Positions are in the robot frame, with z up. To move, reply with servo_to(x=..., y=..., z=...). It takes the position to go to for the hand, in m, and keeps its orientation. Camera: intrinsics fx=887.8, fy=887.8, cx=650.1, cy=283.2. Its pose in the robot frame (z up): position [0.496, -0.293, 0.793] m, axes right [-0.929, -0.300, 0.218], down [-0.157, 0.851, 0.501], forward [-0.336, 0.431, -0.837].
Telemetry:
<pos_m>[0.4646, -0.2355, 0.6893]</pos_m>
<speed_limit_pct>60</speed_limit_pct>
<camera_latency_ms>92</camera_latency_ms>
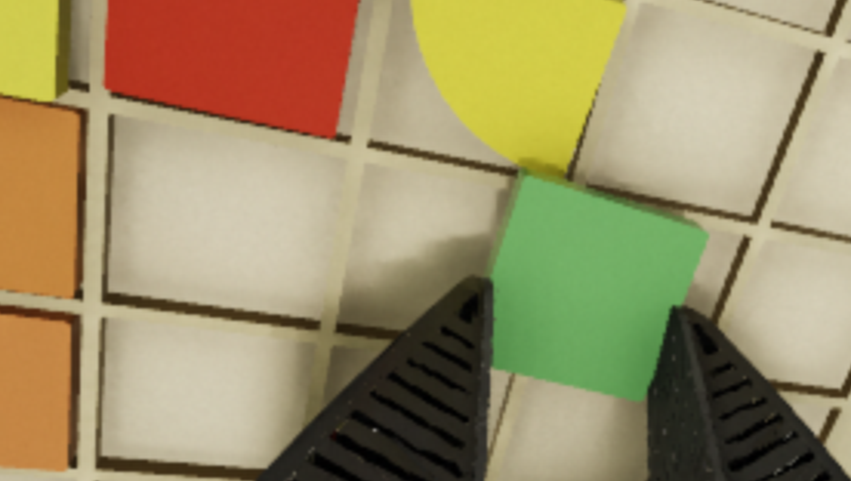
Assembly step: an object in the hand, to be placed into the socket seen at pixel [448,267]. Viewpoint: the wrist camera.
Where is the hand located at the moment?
[0.4646, -0.2355, 0.6893]
